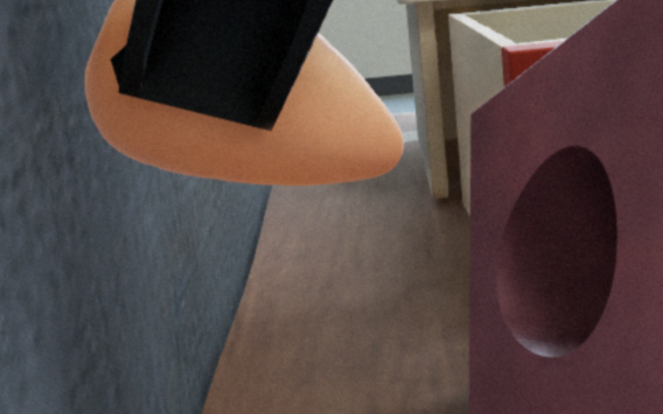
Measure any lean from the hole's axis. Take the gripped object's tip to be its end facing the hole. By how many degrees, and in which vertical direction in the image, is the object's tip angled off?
8° down
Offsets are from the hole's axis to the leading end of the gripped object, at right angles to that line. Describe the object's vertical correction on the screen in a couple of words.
Move it down
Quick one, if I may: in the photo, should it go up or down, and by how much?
Down, 10.6 mm
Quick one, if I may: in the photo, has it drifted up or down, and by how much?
Up, 10.6 mm
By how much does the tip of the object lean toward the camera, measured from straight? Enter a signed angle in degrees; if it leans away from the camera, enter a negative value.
2°
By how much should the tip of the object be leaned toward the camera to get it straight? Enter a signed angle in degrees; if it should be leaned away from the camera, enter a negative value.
-2°
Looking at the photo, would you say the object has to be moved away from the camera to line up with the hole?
No
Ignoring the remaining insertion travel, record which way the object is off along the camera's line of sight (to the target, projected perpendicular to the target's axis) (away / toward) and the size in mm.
Away, 16.2 mm
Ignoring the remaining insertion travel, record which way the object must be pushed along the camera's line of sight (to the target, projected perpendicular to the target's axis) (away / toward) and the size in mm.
Toward, 16.2 mm
